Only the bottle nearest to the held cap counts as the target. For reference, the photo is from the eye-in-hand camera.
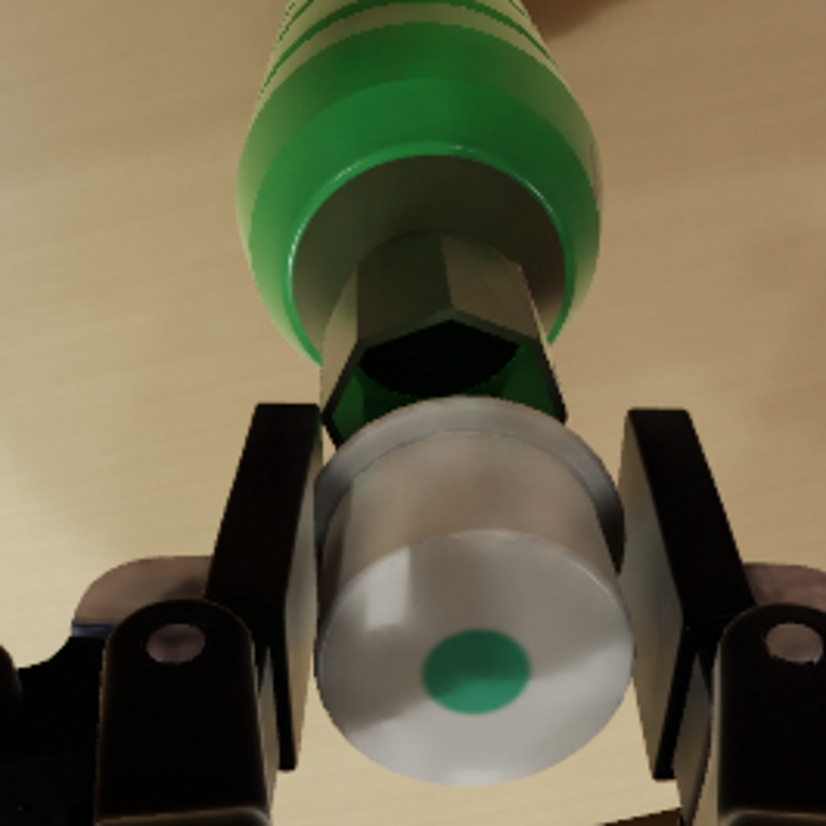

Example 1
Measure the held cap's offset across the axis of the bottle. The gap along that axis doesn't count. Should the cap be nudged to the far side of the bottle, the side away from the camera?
No
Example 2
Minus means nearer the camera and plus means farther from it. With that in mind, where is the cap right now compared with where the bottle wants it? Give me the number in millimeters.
+6.9 mm
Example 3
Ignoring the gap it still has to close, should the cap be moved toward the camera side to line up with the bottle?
Yes
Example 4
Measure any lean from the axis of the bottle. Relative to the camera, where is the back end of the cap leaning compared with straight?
Toward the camera
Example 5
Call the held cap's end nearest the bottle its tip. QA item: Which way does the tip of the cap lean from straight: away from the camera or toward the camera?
The tip leans 10° away from the camera.
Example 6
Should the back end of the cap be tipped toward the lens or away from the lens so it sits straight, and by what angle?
Away from the lens, 10°
